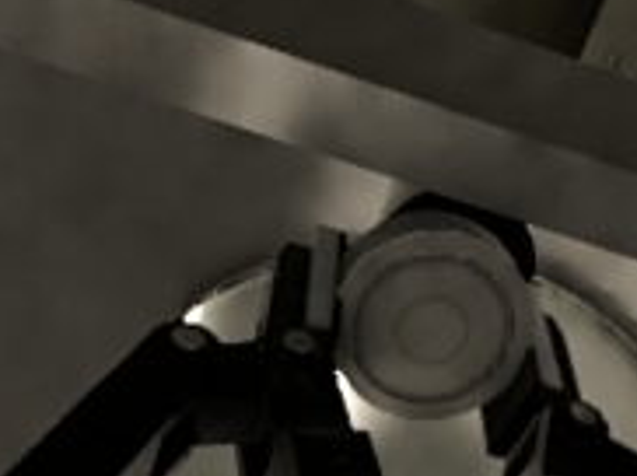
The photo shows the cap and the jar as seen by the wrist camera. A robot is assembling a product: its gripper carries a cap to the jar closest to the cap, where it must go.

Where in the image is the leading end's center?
(423, 305)
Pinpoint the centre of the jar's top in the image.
(453, 264)
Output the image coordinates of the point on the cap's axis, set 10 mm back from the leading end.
(429, 325)
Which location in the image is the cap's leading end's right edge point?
(519, 303)
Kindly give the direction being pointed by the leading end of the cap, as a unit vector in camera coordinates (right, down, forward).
[-0.06, -0.43, 0.90]
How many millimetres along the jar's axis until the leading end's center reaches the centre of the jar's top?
32.7 mm
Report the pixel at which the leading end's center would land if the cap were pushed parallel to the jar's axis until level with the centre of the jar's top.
(428, 245)
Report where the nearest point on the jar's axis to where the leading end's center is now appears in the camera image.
(452, 327)
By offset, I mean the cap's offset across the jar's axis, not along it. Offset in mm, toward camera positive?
4.8 mm
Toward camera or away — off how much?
4.8 mm toward the camera.
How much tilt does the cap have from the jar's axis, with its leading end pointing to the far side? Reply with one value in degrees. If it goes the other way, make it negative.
4
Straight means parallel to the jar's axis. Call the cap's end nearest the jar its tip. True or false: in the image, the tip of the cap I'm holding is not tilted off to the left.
False
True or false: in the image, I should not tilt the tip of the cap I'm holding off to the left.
True
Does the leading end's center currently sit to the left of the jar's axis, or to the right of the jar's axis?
Left
